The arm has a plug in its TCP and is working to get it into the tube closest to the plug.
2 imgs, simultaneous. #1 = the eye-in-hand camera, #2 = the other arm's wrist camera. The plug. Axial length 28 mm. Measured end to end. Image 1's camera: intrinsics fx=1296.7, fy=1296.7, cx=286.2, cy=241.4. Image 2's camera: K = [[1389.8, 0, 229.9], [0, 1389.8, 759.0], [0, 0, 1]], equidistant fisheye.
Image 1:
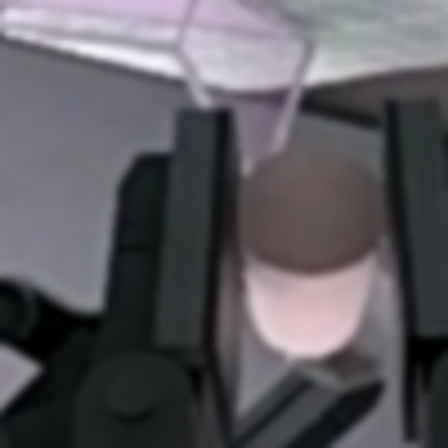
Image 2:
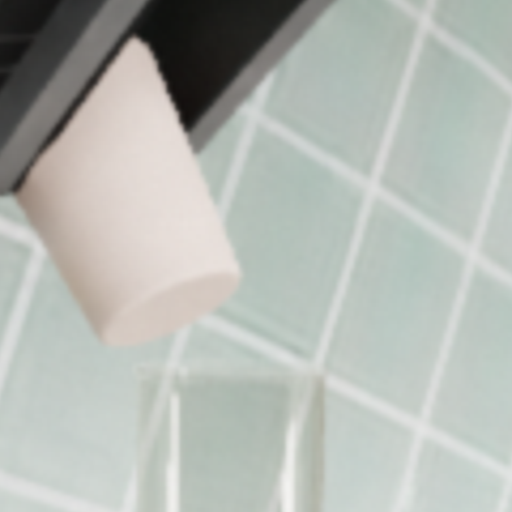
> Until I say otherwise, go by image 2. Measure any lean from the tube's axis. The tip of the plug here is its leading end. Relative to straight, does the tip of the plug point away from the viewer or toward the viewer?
toward

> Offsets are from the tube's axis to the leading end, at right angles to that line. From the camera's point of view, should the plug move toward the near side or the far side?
Toward the far side.

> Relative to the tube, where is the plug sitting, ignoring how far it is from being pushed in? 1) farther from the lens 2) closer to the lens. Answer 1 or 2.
2

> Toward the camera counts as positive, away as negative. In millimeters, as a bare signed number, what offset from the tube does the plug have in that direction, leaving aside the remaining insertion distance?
3

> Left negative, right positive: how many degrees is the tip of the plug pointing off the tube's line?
25.5°

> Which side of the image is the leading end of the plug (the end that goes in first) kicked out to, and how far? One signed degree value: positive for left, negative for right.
-25.5°

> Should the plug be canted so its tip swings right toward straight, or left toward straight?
Left

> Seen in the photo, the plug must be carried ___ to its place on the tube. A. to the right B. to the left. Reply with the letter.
A

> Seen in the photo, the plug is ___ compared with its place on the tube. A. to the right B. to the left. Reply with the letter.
B
